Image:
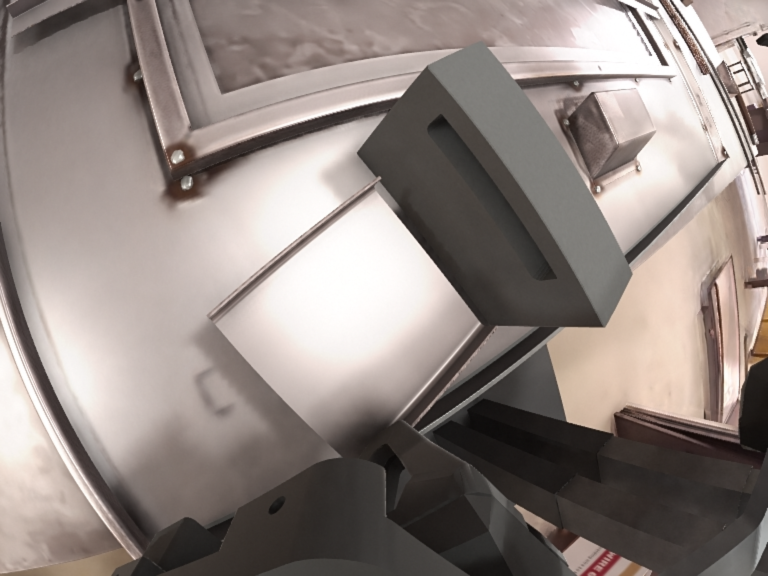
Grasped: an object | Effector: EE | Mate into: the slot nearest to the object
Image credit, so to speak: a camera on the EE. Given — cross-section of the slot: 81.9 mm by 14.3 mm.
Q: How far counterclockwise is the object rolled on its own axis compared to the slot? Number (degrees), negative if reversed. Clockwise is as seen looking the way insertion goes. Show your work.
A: Across its leading end, its midline runs from [374, 180] to [490, 328]
Matched to the slot, that would run from [375, 179] to [488, 328]
So it's rolled about 2° counterclockwise
=> +2
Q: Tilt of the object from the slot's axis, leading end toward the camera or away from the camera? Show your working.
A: If it were straight, the object would be seen about 62° from end-on
It's seen about 60° from end-on
Its back end leans 62 - 60 = 2° toward the camera, so its leading end points away from the camera
=> Away
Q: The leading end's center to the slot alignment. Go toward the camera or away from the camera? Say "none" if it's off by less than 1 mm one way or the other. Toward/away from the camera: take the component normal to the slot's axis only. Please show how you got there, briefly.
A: Leading end at [436, 257], slot at [494, 202]
Gap along the axis ≈ 28.4 mm
Pushed straight in, it lands at [476, 217]
Its miss has a component of 23.1 px away from the camera
Scale that way ≈ 1.44 px/mm
Offset = 23.1 / 1.44 = 16.0 mm
=> Toward
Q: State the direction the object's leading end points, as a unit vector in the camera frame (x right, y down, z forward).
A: [0.68, -0.64, 0.36]
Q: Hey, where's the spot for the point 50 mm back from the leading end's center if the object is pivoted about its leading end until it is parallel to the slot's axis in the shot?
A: [347, 343]
